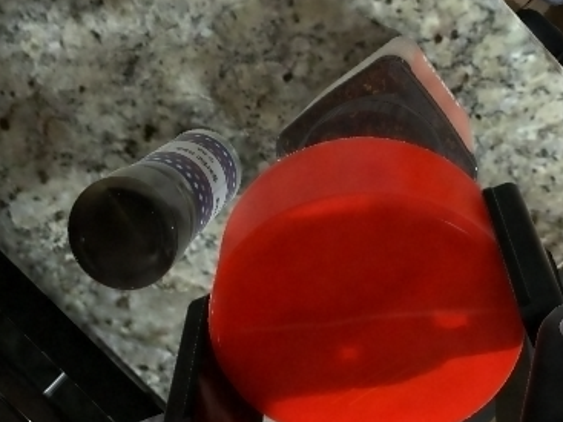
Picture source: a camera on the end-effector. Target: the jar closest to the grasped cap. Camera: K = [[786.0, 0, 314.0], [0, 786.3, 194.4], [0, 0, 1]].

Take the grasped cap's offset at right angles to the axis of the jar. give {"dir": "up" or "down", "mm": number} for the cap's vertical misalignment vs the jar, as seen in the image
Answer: {"dir": "up", "mm": 11}

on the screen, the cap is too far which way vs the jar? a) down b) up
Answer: b

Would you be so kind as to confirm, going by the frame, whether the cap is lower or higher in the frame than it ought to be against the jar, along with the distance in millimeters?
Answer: Higher, 11 mm

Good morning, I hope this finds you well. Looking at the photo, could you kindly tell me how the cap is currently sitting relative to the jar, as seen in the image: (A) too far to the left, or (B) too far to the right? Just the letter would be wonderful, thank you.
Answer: B

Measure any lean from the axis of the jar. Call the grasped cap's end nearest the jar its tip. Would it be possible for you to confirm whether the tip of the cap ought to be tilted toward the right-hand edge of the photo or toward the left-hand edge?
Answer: It ought to be tilted toward the right-hand edge.

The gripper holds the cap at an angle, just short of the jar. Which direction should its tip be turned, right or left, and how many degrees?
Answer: Right, 7 degrees

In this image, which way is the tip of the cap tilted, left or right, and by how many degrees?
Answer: Left, 7 degrees

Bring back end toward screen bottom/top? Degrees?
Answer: Toward screen top, 13°

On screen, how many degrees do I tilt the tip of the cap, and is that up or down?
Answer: 13°, down
